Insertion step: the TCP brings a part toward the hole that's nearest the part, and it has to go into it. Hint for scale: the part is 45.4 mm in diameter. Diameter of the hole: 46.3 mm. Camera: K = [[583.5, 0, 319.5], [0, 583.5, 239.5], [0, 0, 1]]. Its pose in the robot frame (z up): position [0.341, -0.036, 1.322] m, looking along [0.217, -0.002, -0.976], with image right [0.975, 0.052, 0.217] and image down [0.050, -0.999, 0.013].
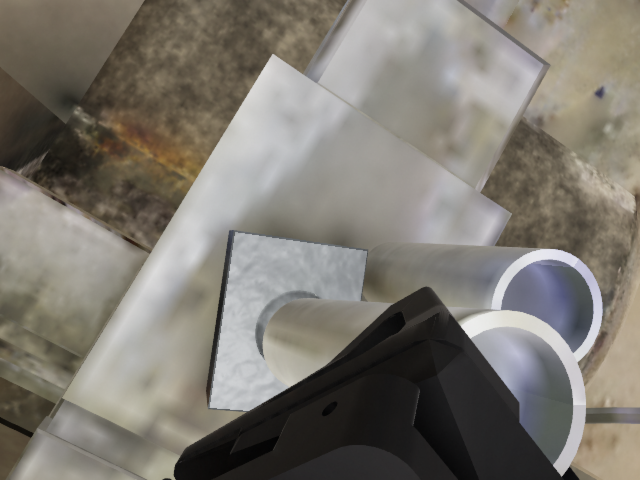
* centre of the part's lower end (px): (306, 343)
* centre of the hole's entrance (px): (297, 332)
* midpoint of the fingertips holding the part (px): (458, 359)
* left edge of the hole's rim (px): (255, 333)
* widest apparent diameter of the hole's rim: 85 px
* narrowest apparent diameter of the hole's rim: 81 px
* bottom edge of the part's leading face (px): (307, 389)
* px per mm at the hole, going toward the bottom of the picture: 1.8
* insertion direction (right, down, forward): [-0.22, -0.01, 0.98]
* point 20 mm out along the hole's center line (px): (303, 338)
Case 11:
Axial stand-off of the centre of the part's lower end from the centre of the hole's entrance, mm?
Hard to tell when looking along the axis: probably 5 to 39 mm. A look from the side would help.
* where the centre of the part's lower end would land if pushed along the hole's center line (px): (296, 333)
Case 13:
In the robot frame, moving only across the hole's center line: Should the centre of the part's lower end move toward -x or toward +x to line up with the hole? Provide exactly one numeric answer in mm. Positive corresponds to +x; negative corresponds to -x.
0.3
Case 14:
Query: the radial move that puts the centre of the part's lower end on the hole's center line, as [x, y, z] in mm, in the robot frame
[0.3, 0.7, 0.0]
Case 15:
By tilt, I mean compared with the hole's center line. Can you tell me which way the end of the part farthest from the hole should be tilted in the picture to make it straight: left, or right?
Left
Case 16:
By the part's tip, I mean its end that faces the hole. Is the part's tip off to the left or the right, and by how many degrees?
The left, 5°
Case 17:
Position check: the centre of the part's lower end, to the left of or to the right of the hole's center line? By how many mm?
left, 0.3 mm
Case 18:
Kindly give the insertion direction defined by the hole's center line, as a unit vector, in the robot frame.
[0.00, 0.00, -1.00]
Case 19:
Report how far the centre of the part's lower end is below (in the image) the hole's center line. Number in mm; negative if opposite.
0.7
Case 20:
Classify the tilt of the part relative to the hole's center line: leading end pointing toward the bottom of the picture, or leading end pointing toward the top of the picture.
down
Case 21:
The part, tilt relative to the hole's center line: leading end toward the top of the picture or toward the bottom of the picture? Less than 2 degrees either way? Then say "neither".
down
